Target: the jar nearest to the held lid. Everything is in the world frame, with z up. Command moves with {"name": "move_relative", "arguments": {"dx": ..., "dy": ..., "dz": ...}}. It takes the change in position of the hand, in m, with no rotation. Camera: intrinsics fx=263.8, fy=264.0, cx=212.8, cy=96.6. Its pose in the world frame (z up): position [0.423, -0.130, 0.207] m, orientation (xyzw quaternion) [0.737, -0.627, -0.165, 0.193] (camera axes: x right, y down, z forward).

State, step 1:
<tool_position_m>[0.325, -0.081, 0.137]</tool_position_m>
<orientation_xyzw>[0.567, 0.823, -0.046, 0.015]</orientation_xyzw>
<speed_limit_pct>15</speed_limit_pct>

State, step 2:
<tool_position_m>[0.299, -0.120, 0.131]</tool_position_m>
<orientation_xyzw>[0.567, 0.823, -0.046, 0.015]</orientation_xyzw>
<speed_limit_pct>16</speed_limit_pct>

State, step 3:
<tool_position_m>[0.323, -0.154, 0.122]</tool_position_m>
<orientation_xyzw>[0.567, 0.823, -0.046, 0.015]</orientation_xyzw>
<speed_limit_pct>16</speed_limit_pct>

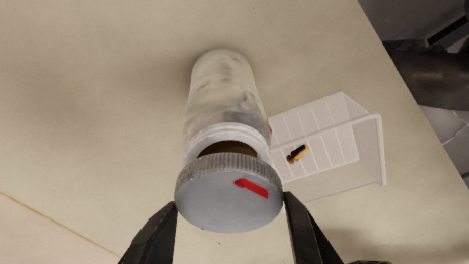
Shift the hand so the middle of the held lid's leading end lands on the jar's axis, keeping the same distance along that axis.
{"name": "move_relative", "arguments": {"dx": 0.005, "dy": 0.001, "dz": 0.000}}

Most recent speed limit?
16%

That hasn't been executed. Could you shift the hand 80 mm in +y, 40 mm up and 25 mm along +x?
{"name": "move_relative", "arguments": {"dx": 0.025, "dy": 0.080, "dz": 0.040}}
